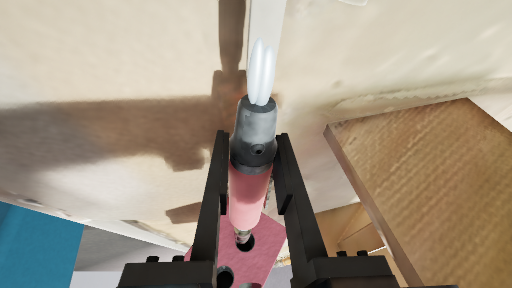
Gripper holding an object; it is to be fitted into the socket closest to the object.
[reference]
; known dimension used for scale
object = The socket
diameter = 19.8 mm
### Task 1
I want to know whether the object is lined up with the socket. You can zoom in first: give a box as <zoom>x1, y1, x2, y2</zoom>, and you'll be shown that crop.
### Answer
<zoom>200, 188, 300, 288</zoom>
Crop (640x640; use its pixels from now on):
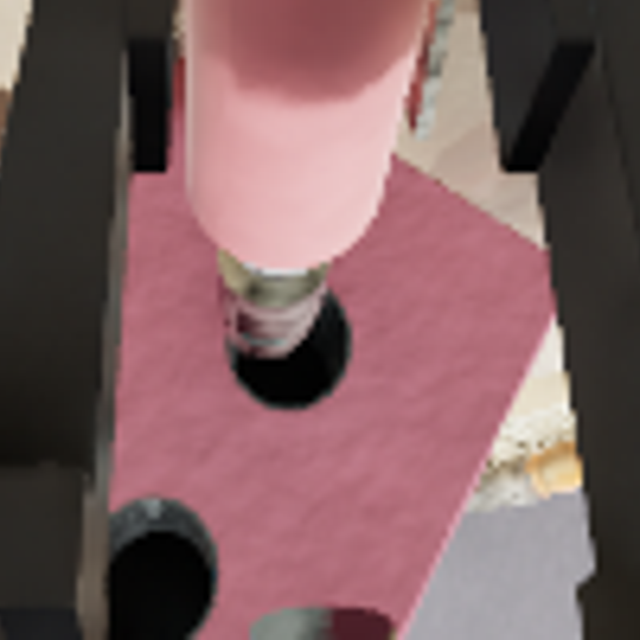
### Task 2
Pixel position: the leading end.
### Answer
[267, 311]
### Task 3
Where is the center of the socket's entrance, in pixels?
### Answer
[289, 341]
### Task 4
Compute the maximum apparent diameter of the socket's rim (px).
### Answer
128
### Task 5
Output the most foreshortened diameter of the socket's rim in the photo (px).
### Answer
117
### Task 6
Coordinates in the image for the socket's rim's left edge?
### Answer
[230, 340]
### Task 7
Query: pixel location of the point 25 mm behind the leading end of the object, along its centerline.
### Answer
[275, 247]
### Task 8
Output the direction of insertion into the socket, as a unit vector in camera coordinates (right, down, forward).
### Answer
[-0.09, 0.61, 0.79]
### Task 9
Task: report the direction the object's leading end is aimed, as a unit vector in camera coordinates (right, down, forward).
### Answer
[-0.10, 0.70, 0.70]
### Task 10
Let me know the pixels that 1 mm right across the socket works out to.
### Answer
5.9
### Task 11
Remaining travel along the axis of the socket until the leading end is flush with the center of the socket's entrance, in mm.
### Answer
Unclear when looking along the axis: roughly 0 to 17 mm. A side view would help.
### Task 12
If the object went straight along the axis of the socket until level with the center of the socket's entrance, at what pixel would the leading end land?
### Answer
[265, 325]
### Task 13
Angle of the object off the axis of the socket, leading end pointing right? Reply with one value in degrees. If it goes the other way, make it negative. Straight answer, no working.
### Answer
0
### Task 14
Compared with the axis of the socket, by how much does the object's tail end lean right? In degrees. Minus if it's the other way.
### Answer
0
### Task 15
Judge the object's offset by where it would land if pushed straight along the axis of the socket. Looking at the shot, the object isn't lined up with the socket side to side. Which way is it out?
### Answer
Left
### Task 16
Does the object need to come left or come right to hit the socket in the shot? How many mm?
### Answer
Right, 4 mm
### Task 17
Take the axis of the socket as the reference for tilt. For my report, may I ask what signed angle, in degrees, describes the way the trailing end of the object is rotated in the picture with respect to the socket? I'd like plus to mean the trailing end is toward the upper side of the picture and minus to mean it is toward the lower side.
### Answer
+7°
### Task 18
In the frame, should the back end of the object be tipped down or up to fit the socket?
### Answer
down
